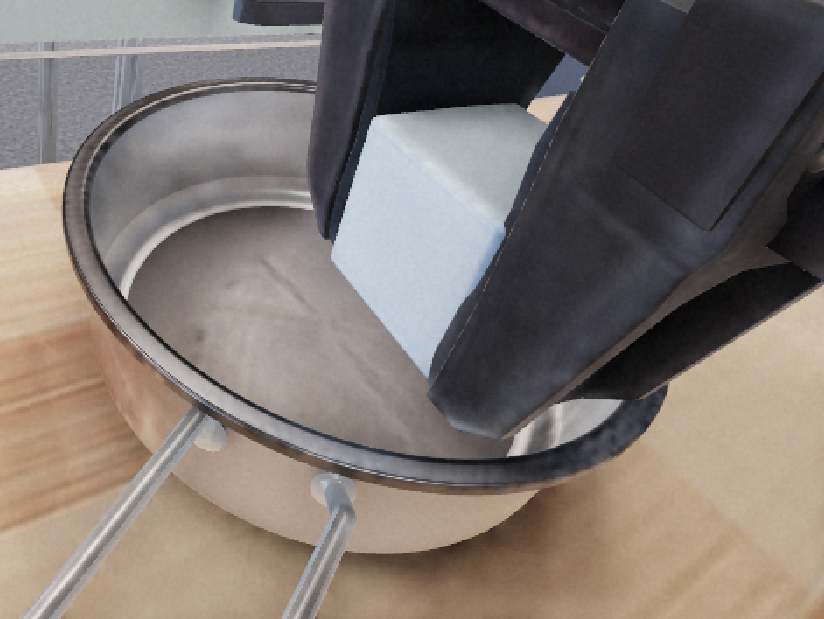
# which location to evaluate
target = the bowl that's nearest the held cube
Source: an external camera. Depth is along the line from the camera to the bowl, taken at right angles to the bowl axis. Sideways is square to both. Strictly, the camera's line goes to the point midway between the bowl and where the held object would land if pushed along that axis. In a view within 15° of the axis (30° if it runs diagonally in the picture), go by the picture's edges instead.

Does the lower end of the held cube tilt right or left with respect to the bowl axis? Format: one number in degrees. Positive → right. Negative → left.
2

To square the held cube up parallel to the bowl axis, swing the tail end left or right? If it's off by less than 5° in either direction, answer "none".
none

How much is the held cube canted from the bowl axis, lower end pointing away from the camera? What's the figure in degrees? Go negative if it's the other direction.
1

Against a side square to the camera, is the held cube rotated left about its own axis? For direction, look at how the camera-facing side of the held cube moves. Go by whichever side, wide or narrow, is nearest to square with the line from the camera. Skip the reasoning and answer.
Yes

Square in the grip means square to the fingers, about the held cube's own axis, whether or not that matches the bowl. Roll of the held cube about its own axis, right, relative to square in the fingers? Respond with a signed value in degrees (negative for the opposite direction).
5

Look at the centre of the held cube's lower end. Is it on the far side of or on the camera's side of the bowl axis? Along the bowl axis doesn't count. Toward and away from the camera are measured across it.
Camera's side

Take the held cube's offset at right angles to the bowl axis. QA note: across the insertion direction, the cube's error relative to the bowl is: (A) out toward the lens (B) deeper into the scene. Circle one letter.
A

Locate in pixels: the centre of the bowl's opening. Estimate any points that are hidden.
(368, 211)

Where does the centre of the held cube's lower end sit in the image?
(444, 295)

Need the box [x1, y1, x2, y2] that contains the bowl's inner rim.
[89, 84, 645, 453]

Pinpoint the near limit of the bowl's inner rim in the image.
(259, 403)

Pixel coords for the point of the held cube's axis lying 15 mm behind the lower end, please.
(484, 208)

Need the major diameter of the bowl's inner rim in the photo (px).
582

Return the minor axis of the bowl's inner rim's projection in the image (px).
328

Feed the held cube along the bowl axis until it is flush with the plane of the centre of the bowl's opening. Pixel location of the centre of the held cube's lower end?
(439, 306)
